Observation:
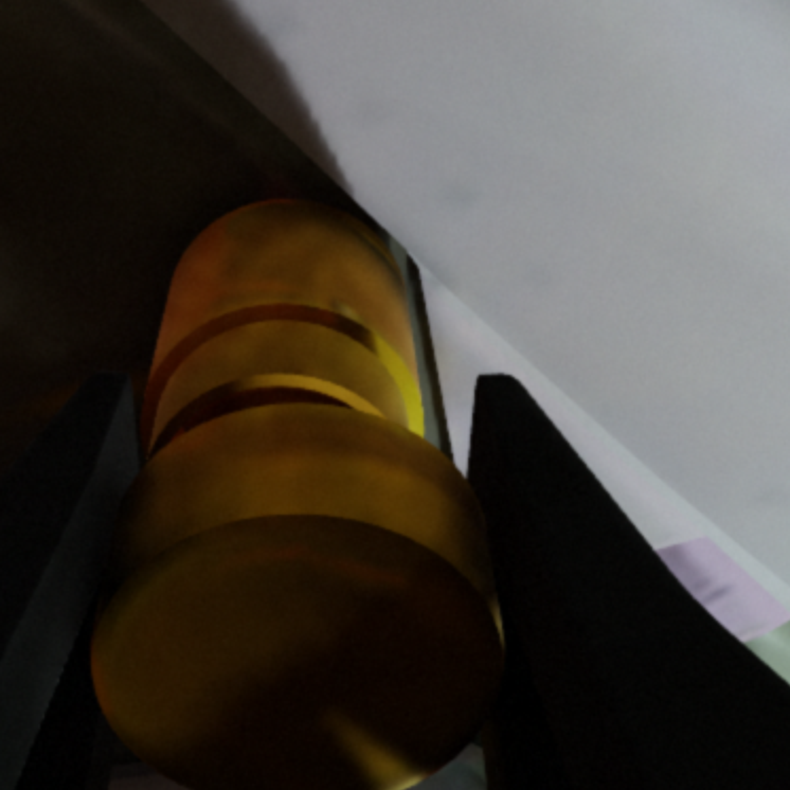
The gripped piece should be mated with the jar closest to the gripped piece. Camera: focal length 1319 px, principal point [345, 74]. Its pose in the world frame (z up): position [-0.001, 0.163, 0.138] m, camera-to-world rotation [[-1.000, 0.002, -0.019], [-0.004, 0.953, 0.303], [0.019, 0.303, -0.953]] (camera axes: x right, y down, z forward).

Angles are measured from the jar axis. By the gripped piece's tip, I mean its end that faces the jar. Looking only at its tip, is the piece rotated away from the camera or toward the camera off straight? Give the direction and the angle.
Toward the camera, 7°

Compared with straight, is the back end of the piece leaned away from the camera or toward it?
Away from the camera

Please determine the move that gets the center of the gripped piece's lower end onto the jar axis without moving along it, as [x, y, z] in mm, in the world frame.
[2.1, 6.6, 0.0]

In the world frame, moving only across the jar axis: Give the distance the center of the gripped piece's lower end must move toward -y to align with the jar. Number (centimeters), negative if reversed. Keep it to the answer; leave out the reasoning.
-0.66

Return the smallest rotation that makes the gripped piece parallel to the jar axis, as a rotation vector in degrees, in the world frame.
[7, 0, 0]

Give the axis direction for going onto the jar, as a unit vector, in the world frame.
[0.00, 0.00, -1.00]

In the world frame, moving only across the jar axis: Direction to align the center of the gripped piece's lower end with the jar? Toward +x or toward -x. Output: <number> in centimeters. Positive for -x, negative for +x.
-0.21

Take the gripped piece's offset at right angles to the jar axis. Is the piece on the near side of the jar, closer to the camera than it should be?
Yes

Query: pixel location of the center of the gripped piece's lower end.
[300, 554]

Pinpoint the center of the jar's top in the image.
[279, 494]

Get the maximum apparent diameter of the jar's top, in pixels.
273 px

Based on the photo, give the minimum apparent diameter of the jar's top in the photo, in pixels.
233 px

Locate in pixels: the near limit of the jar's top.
[283, 372]

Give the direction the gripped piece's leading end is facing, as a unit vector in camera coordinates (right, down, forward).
[-0.01, -0.42, 0.91]

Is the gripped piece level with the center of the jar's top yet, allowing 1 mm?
No

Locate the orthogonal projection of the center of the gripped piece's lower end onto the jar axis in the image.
[273, 627]

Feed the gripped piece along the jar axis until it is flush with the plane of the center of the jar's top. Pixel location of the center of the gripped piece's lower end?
[303, 430]

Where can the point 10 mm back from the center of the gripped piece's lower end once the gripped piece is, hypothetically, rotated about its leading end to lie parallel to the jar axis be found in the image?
[298, 649]
